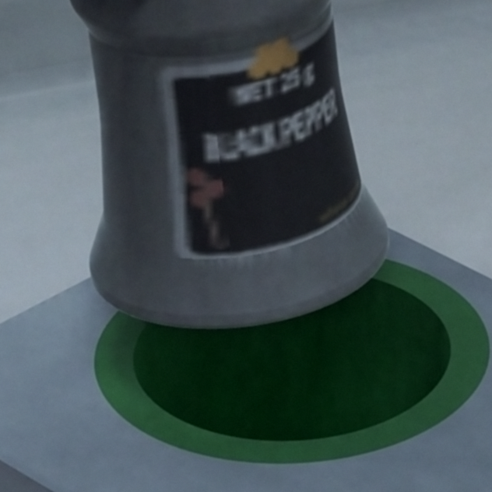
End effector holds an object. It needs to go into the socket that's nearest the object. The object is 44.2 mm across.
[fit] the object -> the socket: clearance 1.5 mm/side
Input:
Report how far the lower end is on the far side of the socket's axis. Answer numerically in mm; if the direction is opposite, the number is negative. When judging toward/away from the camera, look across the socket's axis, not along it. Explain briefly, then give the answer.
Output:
Lower end at (240, 260), socket at (291, 352)
Gap along the axis ≈ 14.8 mm
Pushed straight in, it lands at (245, 345)
Its miss has a component of 9.4 px farther from the camera
Scale that way ≈ 3.62 px/mm
Offset = 9.4 / 3.62 = 2.6 mm
=> 2.6

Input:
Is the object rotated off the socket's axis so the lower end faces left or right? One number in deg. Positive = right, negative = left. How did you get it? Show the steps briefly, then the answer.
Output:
Lower end at (240, 260)
30 mm back along its center line: (217, 74)
If it were straight, that would be at (230, 81)
The difference has a component of 13.0 px left
At about 6.98 px/mm, that's 13.0 / 6.98 = 1.9 mm
Its rear end leans asin(1.9 / 30) = 4° that way, so its lower end points right
=> 4

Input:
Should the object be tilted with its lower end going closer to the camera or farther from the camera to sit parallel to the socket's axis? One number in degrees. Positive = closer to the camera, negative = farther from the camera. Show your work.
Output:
If it were straight, the object would be seen about 59° from end-on
It's seen about 64° from end-on
Its rear end leans 64 - 59 = 5° farther from the camera, so its lower end points closer to the camera
=> -5
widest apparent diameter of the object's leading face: 300 px
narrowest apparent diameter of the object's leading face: 133 px
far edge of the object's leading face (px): (238, 195)
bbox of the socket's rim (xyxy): [133, 268, 450, 441]
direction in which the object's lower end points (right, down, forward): [0.10, 0.86, 0.50]
